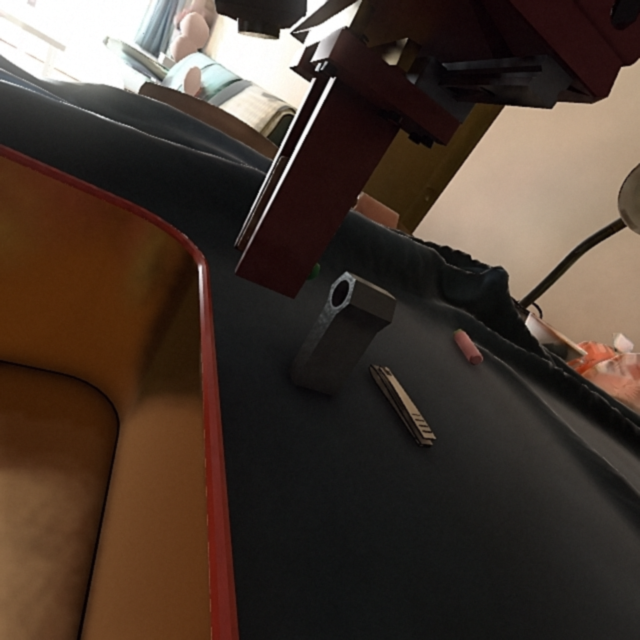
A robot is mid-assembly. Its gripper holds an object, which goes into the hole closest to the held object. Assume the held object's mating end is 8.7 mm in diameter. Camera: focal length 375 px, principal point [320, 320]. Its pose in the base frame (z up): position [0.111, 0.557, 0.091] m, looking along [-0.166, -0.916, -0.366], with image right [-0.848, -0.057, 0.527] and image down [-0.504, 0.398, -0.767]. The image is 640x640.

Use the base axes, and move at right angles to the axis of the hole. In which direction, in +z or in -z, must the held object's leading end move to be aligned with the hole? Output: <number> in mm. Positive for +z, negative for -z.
-3.1

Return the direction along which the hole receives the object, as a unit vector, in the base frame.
[-0.94, -0.35, 0.00]

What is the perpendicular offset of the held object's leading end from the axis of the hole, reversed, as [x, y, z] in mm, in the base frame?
[-1.1, 2.9, -3.1]

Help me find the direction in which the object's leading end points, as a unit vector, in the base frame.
[-0.94, -0.32, 0.13]

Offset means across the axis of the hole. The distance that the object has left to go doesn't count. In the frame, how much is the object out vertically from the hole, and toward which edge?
3.9 mm, toward the top edge

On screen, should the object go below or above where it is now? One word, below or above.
below

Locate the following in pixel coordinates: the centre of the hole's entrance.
[340, 293]

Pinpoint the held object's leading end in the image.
[318, 272]

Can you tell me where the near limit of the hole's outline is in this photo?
[346, 296]

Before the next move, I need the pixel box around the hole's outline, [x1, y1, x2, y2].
[331, 279, 349, 307]

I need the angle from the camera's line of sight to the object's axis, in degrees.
68°

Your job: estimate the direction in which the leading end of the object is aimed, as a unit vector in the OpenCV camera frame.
[0.88, 0.24, 0.41]

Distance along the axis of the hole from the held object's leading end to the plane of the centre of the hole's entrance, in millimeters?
12.3 mm

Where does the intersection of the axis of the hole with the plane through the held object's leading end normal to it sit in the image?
[316, 282]

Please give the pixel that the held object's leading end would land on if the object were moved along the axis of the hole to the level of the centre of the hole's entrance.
[341, 284]
